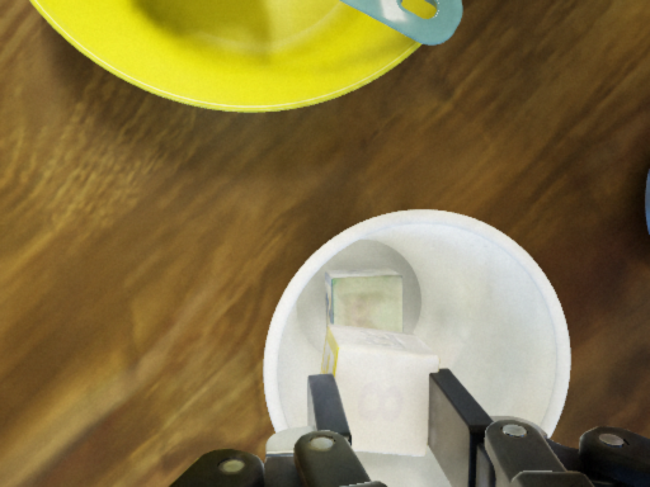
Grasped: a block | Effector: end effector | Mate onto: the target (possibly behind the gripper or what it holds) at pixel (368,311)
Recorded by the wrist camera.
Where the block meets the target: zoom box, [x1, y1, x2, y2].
[270, 210, 500, 440]
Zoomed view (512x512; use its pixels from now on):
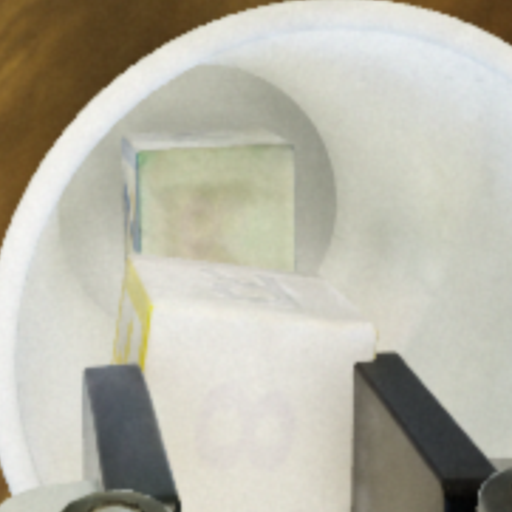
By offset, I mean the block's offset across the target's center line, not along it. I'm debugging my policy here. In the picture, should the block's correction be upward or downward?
Upward
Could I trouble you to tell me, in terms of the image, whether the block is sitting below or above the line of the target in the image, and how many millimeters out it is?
Below, 9.4 mm
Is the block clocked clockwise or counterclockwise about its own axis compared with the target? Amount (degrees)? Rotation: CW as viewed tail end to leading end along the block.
clockwise, 9.4°
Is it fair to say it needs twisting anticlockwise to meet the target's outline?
Yes
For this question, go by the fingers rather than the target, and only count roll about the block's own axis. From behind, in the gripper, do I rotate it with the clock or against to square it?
against
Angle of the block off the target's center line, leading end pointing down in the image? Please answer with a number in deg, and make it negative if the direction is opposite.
-0.7
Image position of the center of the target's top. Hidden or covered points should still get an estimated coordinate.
x=218, y=226
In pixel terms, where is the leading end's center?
x=211, y=359
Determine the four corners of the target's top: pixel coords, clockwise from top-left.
x=136, y=149, x=295, y=142, x=298, y=300, x=140, y=309
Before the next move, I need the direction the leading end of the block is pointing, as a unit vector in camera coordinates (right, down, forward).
[-0.10, -0.09, 0.99]
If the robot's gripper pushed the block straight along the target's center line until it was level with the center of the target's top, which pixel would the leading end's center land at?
x=162, y=277
